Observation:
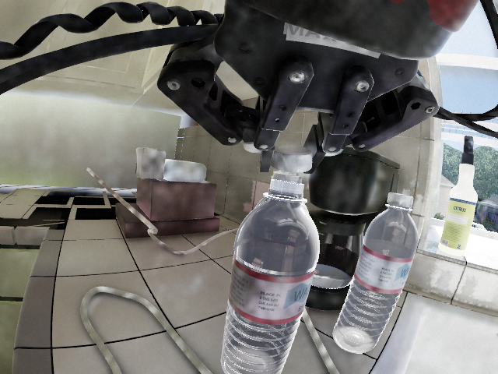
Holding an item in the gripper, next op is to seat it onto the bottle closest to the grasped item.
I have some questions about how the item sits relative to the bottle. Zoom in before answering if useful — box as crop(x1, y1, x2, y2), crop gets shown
crop(230, 100, 330, 200)
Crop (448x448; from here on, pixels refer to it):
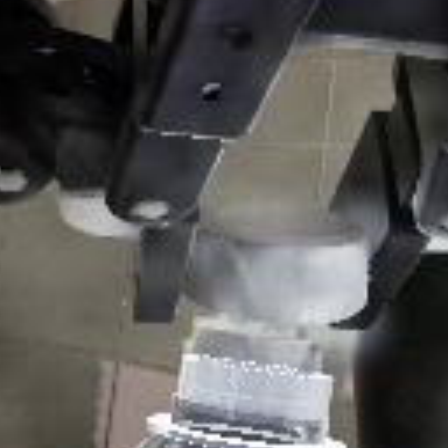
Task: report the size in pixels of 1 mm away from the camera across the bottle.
0.3
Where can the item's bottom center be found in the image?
[270, 290]
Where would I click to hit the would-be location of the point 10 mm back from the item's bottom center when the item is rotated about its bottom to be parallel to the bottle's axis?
[278, 228]
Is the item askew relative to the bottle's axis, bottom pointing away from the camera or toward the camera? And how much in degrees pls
Away, 21°
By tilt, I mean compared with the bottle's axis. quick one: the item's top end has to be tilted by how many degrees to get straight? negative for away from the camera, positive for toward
-21°
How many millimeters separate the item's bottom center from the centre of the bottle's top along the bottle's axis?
12 mm
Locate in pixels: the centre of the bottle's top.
[256, 365]
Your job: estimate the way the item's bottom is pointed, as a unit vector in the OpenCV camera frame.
[-0.02, 0.90, 0.43]
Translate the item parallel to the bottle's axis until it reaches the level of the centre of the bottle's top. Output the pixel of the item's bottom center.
[259, 366]
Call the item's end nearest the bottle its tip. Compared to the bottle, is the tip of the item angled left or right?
Right.
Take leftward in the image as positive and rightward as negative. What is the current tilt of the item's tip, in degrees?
-2°
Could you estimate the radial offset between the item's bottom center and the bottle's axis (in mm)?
1 mm
